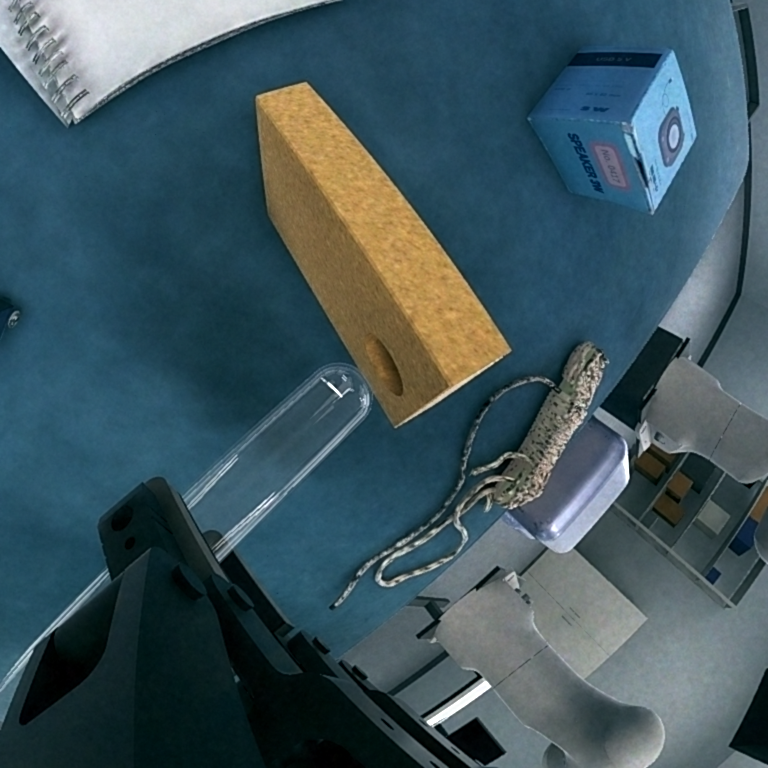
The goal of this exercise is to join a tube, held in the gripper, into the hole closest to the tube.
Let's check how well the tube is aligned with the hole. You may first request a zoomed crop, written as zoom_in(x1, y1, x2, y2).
zoom_in(130, 260, 480, 610)
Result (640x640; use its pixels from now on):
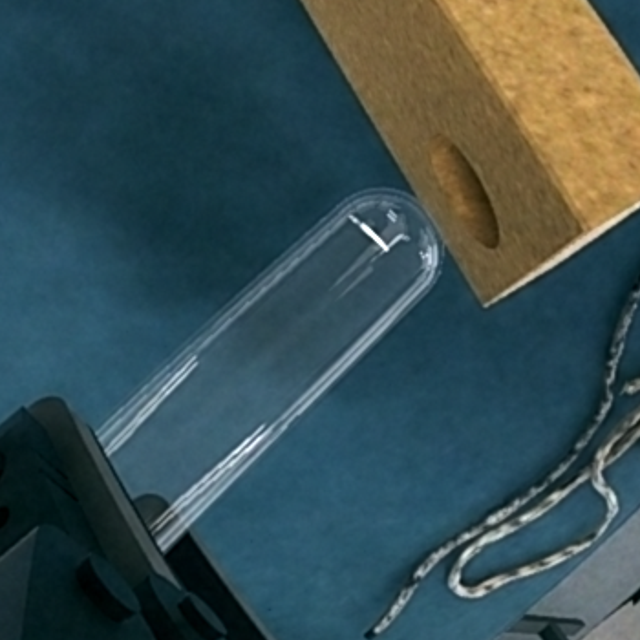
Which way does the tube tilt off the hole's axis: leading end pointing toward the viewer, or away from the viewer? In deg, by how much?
14° away
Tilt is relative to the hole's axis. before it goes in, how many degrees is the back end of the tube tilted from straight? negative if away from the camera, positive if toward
+14°
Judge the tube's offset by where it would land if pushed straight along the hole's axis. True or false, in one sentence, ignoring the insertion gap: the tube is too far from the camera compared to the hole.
True, it is too far from the camera.
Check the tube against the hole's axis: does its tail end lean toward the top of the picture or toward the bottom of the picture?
down
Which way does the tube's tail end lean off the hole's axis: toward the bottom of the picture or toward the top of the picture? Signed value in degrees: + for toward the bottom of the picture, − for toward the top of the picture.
13
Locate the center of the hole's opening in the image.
(462, 191)
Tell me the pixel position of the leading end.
(422, 212)
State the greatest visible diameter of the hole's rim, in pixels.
132
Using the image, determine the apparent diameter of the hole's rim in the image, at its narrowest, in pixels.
38
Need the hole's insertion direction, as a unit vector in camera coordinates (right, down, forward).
[0.84, -0.47, 0.26]
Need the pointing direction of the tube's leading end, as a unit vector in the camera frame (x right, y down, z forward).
[0.63, -0.62, 0.47]
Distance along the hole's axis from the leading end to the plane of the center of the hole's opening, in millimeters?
7.1 mm
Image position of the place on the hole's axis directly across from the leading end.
(425, 211)
